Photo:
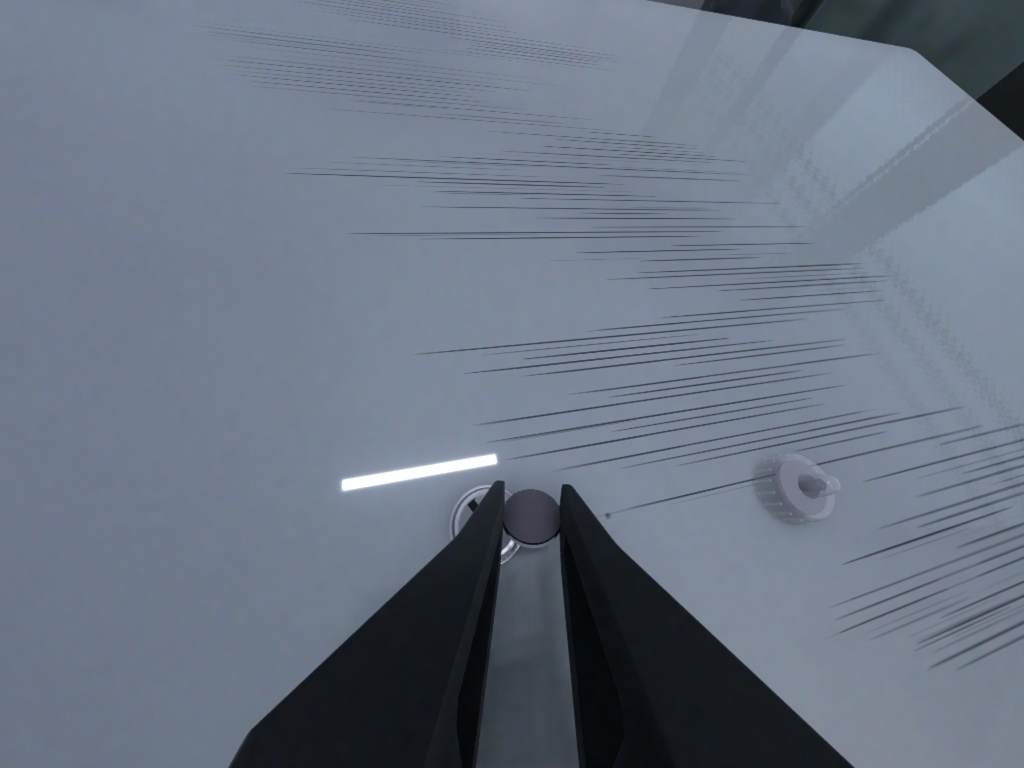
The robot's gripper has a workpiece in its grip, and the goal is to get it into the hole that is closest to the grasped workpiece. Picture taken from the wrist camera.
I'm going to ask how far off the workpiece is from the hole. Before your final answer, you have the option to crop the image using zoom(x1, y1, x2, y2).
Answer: zoom(430, 420, 610, 600)
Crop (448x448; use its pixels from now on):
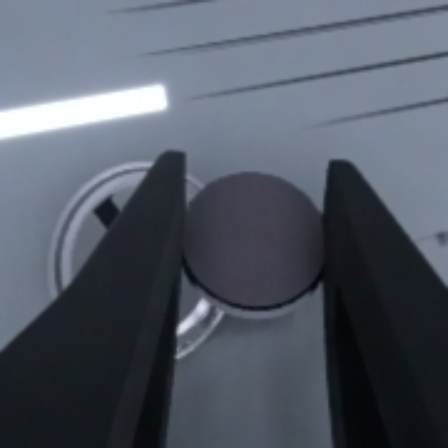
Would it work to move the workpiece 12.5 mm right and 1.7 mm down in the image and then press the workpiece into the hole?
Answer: Not yet. That move goes the wrong way. Swing the workpiece's rear end 8.0° right and 30.5° down in the image, pivoting on its leading end. Move the workpiece 12.5 mm left and 1.7 mm down in the image. Then push it straight in.
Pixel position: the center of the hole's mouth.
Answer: [147, 260]
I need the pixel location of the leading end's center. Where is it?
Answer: [252, 247]
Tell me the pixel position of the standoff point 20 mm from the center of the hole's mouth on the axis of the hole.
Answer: [163, 262]
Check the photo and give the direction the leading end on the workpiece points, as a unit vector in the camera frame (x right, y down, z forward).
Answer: [-0.01, 0.81, 0.59]
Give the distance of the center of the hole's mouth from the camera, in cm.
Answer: 13.0 cm
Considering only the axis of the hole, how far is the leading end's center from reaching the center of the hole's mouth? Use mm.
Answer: Can't tell exactly from nearly end-on: probably 13 to 27 mm. A side view would help.
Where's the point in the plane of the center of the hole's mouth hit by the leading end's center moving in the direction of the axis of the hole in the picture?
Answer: [228, 247]
